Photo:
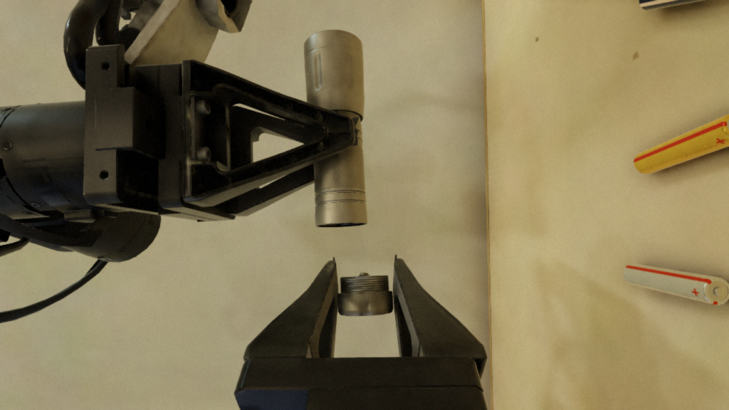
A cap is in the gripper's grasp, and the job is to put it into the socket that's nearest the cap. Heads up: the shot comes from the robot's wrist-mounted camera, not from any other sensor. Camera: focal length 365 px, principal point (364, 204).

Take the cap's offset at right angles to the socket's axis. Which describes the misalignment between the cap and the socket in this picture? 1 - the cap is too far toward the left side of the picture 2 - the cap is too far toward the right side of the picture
2

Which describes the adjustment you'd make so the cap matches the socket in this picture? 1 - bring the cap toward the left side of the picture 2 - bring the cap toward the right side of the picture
1

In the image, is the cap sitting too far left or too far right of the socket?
Right

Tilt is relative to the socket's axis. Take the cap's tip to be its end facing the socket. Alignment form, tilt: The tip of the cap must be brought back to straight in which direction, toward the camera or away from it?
The tip must be brought back 5° toward the camera.
